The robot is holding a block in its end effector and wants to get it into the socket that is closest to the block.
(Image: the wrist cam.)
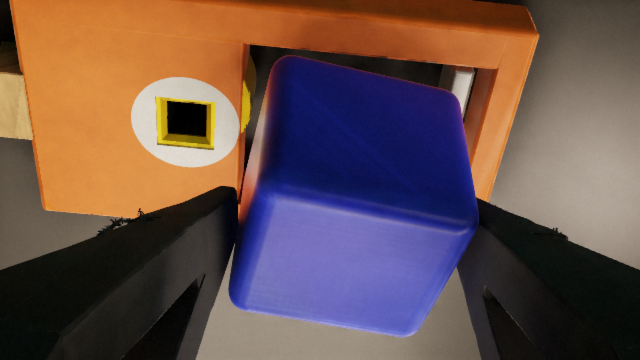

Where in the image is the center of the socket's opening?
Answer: (357, 140)

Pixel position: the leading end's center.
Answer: (347, 134)

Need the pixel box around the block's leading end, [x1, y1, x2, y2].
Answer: [247, 47, 458, 206]

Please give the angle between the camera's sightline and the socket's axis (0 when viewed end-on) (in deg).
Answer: 35

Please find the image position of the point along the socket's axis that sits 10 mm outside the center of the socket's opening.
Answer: (357, 166)

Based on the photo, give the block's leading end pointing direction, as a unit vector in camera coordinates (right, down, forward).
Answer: [0.03, -0.69, 0.72]

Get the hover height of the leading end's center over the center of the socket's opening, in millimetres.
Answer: 3.4

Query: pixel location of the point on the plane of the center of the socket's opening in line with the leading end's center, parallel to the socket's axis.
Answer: (347, 125)

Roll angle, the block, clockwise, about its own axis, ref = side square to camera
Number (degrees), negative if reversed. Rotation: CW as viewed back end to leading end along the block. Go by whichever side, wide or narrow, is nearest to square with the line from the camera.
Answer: 15

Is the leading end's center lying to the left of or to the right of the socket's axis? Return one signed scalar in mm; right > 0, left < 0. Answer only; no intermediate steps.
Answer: -2.3

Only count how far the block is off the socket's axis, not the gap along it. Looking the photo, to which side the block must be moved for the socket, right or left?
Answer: Right

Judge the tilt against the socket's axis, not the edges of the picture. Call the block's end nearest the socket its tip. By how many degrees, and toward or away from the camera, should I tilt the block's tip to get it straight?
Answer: 6 degrees, away from the camera.

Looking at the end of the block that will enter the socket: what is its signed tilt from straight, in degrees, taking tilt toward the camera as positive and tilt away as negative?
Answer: 6°

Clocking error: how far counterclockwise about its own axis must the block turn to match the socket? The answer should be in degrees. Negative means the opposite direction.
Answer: 8

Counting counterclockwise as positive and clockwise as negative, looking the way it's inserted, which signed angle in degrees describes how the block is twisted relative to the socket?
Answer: -8°

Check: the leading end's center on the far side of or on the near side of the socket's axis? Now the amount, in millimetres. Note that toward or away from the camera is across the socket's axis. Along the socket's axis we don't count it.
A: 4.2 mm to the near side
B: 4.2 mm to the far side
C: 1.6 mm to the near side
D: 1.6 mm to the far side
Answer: A
